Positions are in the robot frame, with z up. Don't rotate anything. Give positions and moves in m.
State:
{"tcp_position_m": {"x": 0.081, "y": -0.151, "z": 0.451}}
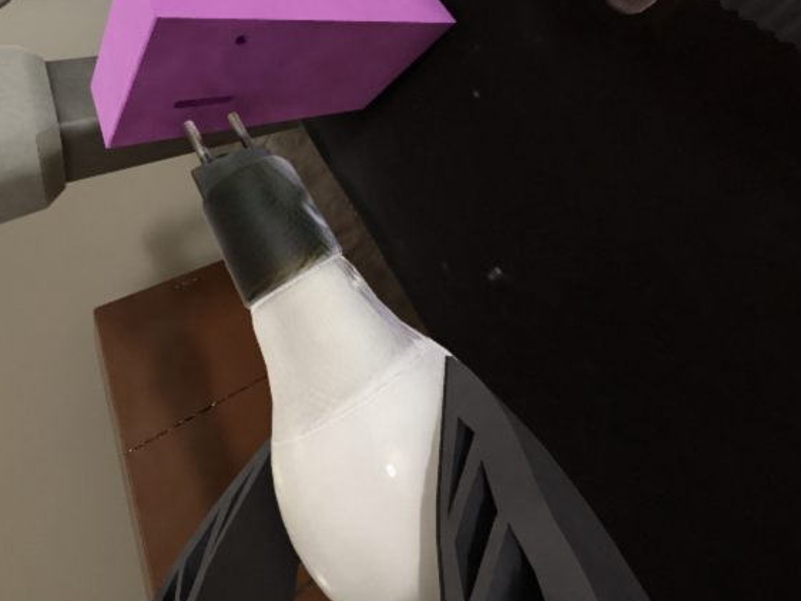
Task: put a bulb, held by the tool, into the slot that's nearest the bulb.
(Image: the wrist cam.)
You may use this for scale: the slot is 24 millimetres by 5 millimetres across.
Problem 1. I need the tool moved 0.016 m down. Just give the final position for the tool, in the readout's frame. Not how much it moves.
{"x": 0.081, "y": -0.151, "z": 0.435}
